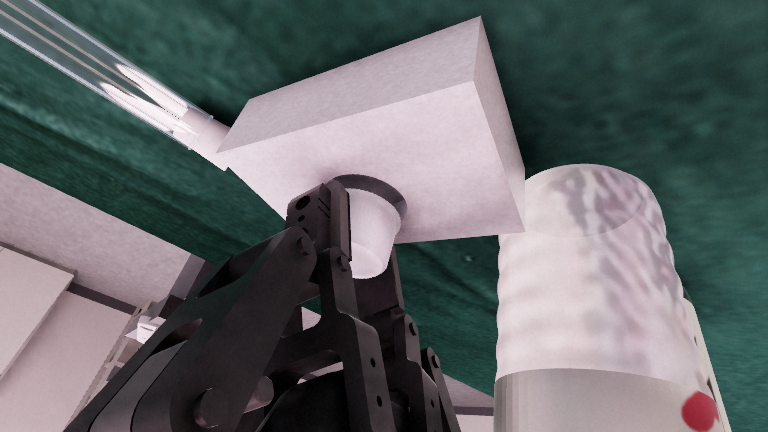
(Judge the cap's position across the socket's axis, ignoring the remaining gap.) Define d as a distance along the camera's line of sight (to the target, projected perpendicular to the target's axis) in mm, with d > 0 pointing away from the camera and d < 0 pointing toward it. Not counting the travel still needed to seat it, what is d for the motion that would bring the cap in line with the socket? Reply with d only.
-5.7
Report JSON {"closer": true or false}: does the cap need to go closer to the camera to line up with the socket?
{"closer": true}
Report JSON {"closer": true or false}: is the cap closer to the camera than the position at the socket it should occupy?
{"closer": false}
